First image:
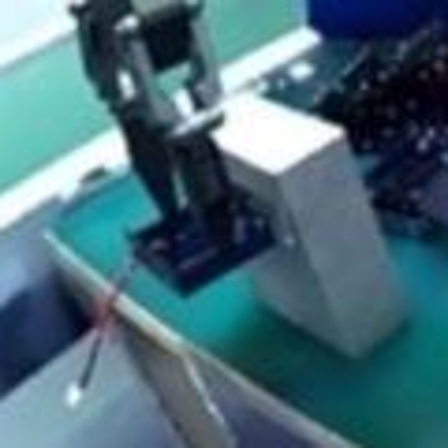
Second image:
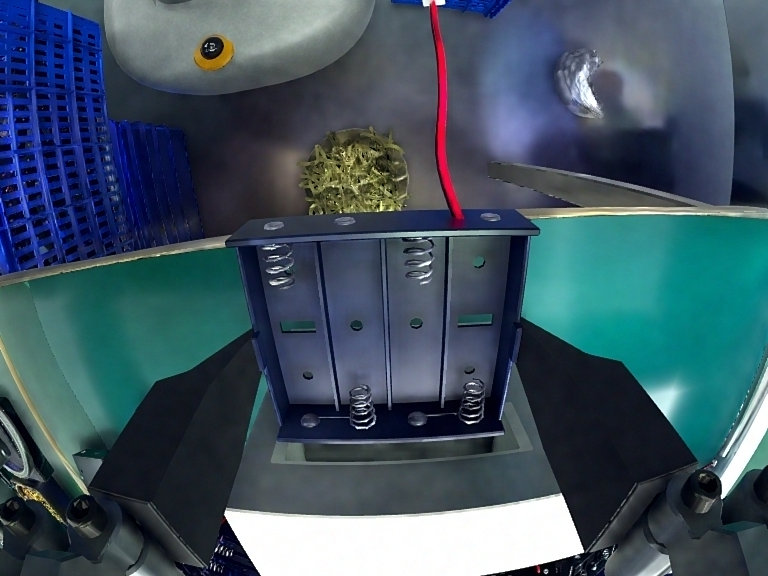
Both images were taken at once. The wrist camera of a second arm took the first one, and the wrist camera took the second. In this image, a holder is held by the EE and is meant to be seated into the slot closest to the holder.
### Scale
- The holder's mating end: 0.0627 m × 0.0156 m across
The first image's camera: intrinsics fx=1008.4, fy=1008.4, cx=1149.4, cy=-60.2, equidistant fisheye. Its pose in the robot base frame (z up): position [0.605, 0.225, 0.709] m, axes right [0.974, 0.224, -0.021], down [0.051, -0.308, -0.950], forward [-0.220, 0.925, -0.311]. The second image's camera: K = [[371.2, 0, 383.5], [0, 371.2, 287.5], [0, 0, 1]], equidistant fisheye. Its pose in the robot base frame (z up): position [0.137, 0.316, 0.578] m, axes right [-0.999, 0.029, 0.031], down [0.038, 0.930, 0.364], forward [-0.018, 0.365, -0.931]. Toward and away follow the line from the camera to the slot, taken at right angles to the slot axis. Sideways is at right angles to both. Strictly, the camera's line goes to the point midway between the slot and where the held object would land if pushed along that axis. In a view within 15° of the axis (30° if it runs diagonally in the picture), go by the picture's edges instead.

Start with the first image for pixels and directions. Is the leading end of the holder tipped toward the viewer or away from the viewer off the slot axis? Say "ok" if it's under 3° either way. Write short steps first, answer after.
If it were straight, the holder would be seen about 72° from end-on
It's seen about 70° from end-on
Its back end leans 72 - 70 = 2° toward the viewer, so its leading end points away from the viewer
Final answer: ok

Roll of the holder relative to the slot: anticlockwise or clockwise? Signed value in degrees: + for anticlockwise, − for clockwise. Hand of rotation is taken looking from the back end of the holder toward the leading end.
-1

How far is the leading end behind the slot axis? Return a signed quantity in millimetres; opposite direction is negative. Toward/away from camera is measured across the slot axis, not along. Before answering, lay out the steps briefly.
The first image: leading end at (244, 211), slot at (252, 207)
The second image: leading end at (390, 424), slot at (401, 435)
Let g be the gap along the axis, d the offset away from the first image's camera, and s the offset downward in the first image
s ≈ -0.6 mm
In the first image it looks 5.0 mm out along the axis: 0.95 g + 0.31 d = 5.0
In the second image it looks -3.2 mm across the axis (right is positive): 0.88 d - 0.47 s = -3.2
Solving: g = 6.6 mm, d = -4.0 mm
Final answer: -4.0

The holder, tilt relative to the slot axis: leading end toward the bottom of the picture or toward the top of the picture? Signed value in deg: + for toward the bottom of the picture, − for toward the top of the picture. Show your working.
Leading end at (244, 211)
50 mm back along its center line: (164, 255)
If it were straight, that would be at (167, 262)
The difference has a component of 7.1 px toward the top of the picture
At about 2.28 px/mm, that's 7.1 / 2.28 = 3.1 mm
Its back end leans asin(3.1 / 50) = 4° that way, so its leading end points toward the bottom of the picture
Final answer: +4

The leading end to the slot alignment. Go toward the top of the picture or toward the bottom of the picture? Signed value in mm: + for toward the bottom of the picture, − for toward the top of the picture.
+0.6

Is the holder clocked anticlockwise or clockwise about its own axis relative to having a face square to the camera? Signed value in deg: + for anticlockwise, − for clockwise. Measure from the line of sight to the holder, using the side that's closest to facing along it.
-25

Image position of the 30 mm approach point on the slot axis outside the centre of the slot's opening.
(207, 237)

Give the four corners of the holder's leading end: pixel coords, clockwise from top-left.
(213, 180), (269, 213), (279, 244), (222, 209)

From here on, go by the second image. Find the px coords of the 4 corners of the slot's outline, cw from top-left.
(295, 414), (501, 405), (520, 448), (284, 460)

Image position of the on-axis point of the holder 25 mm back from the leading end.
(387, 354)

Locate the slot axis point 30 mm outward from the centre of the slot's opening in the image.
(401, 350)

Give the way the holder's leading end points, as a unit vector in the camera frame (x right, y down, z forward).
[0.04, 0.90, 0.43]

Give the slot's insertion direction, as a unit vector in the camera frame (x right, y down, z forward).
[0.03, 0.93, 0.37]

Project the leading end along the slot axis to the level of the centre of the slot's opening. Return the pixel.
(390, 440)

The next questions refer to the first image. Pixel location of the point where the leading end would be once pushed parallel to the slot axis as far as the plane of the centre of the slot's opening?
(254, 205)

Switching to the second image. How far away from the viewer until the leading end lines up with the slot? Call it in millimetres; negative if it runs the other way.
+2.3

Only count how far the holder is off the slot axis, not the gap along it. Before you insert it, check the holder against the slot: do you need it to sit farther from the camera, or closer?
Farther
